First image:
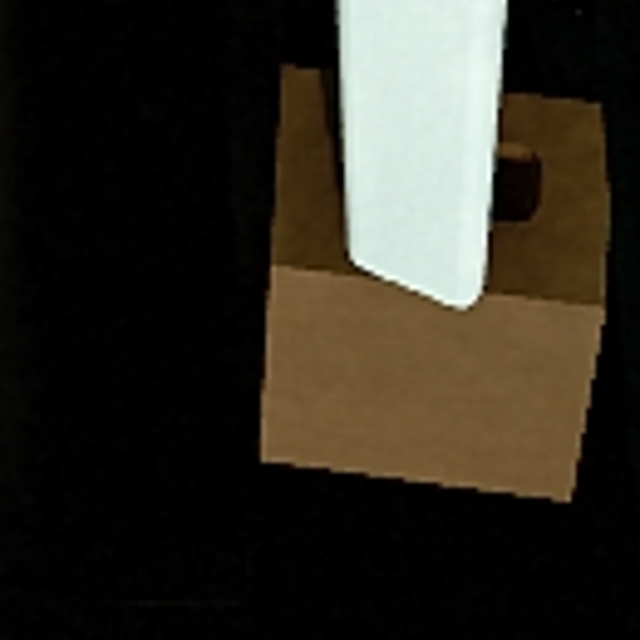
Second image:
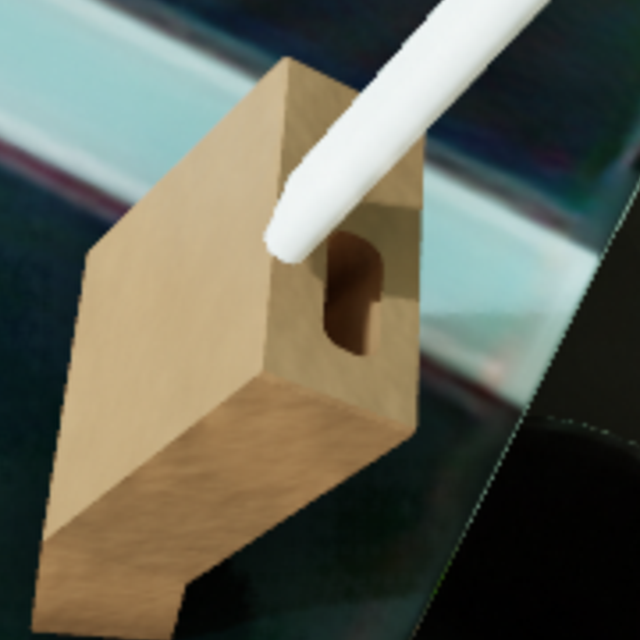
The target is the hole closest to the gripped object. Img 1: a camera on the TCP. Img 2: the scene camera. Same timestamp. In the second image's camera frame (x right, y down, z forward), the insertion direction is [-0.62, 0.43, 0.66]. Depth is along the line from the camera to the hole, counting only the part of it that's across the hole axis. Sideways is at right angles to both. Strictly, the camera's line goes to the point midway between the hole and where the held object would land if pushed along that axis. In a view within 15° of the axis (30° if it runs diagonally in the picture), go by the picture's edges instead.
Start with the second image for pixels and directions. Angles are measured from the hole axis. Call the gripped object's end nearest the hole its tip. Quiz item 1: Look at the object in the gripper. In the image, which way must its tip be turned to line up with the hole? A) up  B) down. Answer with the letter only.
A
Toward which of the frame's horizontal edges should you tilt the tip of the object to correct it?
Toward the top edge
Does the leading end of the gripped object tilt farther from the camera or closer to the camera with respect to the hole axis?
farther
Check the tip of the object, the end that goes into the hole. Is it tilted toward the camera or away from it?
Away from it
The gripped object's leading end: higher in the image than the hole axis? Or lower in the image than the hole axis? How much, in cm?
higher, 0.63 cm
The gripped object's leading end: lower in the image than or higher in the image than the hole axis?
higher
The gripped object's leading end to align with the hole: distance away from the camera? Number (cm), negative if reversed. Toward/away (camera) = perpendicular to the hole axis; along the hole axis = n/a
0.19
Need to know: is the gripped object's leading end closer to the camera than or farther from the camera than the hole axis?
closer
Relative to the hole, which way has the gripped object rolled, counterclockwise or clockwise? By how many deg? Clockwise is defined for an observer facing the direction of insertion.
clockwise, 15°
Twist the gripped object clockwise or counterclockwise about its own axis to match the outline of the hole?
counterclockwise
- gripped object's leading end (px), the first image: (415, 260)
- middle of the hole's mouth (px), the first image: (462, 176)
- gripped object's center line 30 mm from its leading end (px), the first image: (419, 58)
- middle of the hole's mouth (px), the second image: (353, 292)
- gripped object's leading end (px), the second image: (297, 215)
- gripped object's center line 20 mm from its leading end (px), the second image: (458, 39)
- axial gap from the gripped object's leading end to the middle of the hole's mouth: 0.24 cm
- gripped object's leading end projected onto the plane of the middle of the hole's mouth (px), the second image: (278, 232)
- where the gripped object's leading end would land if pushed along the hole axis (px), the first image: (415, 278)
